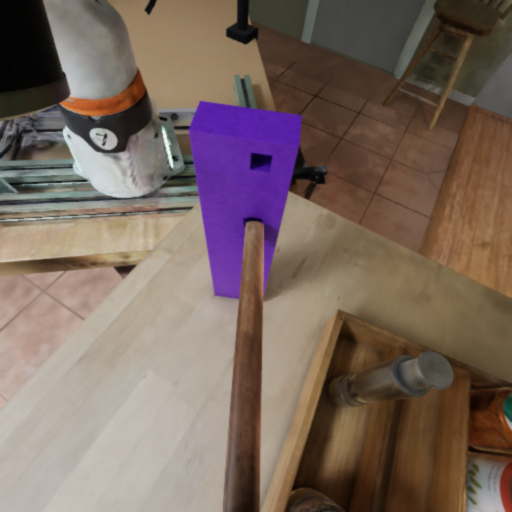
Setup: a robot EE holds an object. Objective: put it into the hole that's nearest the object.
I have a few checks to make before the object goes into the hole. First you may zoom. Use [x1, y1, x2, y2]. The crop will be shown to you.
[210, 180, 320, 290]
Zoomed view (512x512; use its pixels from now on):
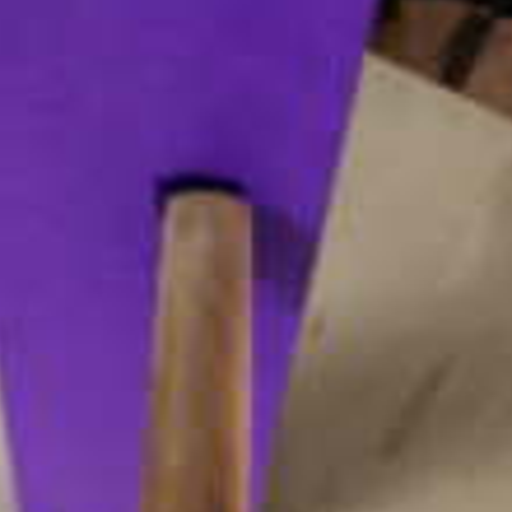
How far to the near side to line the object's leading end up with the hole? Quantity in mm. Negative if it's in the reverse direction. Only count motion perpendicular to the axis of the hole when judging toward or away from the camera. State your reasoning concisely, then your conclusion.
Leading end at (206, 215), hole at (205, 209)
Gap along the axis ≈ 3.1 mm
Pushed straight in, it lands at (209, 200)
Its miss has a component of 9.7 px to the near side
Scale that way ≈ 3.83 px/mm
Offset = 9.7 / 3.83 = 2.5 mm
So: -2.5
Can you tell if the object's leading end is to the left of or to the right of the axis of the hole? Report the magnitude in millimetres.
Right, 0.3 mm
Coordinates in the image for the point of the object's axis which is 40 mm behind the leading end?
(195, 445)
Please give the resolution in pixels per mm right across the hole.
6.3
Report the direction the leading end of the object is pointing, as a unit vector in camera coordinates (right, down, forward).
[0.04, -0.86, 0.51]
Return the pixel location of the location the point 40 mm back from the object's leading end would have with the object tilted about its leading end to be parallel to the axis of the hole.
(168, 443)
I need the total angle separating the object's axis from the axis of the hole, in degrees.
5°
